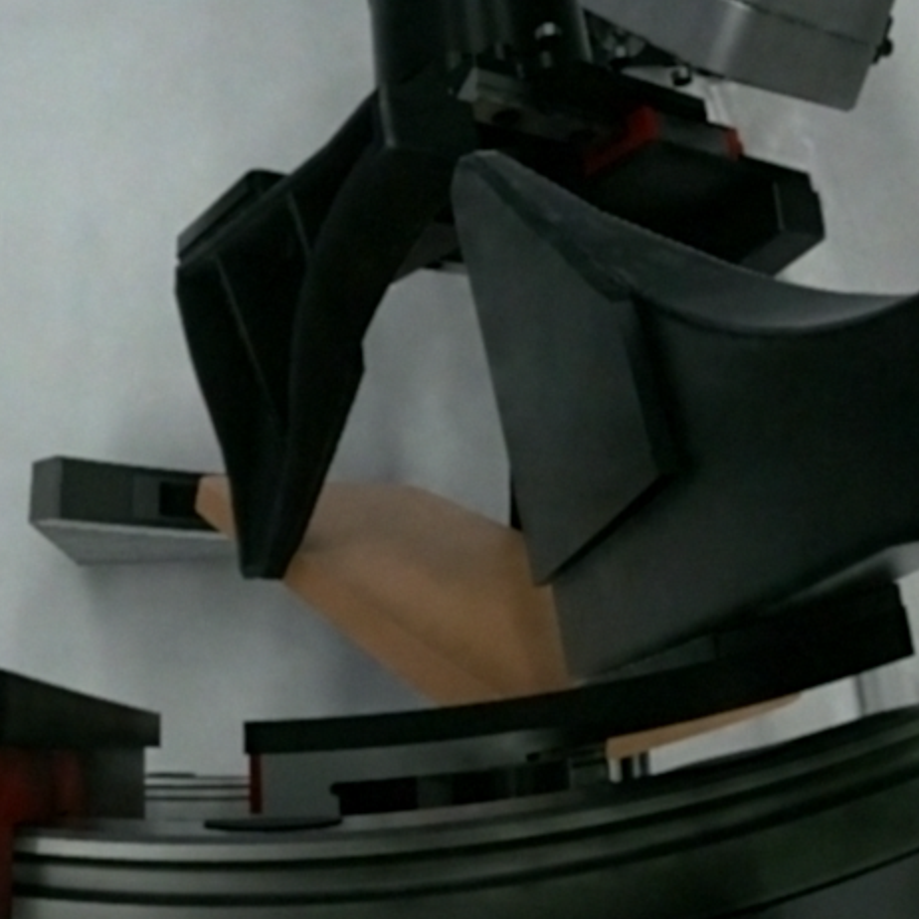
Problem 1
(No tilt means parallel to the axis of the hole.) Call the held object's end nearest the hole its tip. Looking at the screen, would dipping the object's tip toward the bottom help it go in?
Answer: Yes
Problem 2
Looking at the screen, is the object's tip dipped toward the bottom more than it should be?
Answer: No
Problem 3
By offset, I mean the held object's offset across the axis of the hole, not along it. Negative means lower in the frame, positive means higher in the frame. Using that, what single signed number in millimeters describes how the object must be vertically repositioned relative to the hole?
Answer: -1.8 mm
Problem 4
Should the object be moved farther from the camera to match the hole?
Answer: Yes
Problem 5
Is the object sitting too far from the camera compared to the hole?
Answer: No
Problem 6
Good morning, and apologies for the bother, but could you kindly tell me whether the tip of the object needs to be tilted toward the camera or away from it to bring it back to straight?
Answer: Toward
